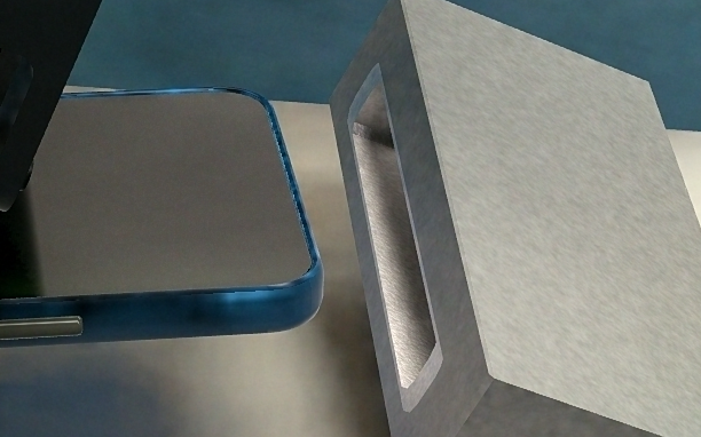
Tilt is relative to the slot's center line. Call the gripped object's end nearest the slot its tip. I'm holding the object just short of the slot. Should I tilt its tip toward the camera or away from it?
Away from the camera.
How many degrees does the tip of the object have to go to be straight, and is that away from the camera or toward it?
11°, away from the camera
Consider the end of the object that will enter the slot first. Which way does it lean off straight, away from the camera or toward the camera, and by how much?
Toward the camera, 11°
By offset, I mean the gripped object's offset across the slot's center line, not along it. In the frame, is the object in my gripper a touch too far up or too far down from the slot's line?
down
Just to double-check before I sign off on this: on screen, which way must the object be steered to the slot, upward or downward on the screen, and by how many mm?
Upward, 0.7 mm
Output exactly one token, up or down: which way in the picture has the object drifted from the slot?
down
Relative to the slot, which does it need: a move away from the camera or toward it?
toward
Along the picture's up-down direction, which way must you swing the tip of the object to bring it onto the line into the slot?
Downward
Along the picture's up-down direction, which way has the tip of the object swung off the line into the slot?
Upward
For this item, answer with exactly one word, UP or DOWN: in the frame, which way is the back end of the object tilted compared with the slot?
DOWN
